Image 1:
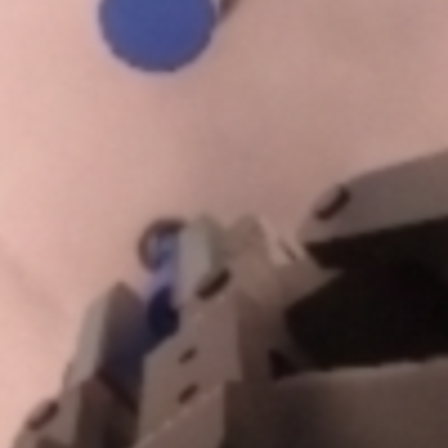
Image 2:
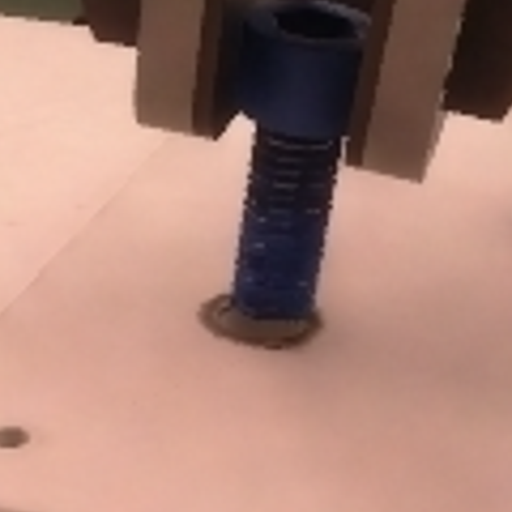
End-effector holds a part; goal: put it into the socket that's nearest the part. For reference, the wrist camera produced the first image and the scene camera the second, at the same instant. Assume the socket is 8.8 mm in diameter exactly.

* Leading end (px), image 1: (178, 252)
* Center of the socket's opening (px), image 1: (174, 250)
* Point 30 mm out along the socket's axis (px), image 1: (160, 319)
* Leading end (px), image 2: (271, 304)
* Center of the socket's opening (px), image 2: (263, 318)
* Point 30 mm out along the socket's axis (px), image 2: (284, 8)
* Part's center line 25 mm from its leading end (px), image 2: (311, 56)
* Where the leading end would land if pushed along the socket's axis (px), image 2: (270, 321)
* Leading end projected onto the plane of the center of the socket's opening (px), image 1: (178, 248)

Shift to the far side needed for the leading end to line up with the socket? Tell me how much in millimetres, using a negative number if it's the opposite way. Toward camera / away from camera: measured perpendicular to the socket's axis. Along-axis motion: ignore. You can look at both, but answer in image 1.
0

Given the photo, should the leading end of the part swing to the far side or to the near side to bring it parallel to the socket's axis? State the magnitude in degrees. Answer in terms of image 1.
Near side, 1°

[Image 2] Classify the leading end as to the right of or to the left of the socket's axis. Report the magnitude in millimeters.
Right, 1 mm

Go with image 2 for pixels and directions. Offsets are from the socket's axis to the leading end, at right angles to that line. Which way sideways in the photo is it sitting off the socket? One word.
right
